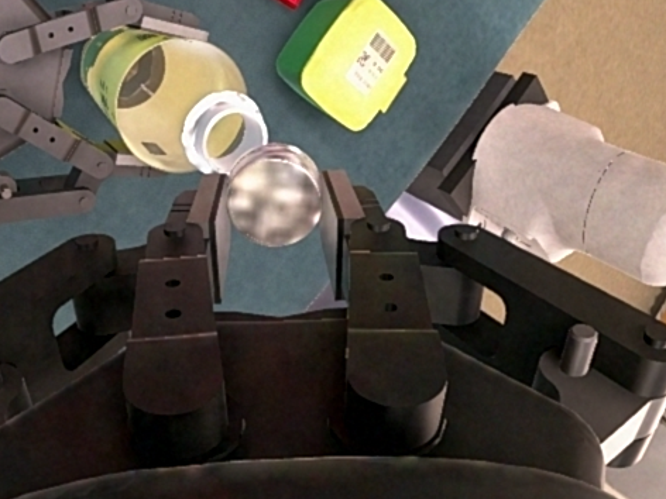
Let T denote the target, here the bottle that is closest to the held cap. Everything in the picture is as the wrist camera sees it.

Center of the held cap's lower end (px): [274, 188]
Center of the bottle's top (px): [235, 142]
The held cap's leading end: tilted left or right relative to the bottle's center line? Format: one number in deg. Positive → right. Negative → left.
+26
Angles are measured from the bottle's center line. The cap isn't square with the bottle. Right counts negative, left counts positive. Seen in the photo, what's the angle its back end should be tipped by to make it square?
-26°
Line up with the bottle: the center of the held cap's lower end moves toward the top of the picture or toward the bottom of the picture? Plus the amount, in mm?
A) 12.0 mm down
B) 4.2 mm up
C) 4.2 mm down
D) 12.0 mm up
B
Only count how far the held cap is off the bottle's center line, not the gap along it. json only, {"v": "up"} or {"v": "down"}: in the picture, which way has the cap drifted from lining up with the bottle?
{"v": "down"}
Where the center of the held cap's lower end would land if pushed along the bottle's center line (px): [229, 154]
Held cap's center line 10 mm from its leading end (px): [274, 200]
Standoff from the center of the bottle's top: 35.1 mm
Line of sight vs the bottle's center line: 28 degrees
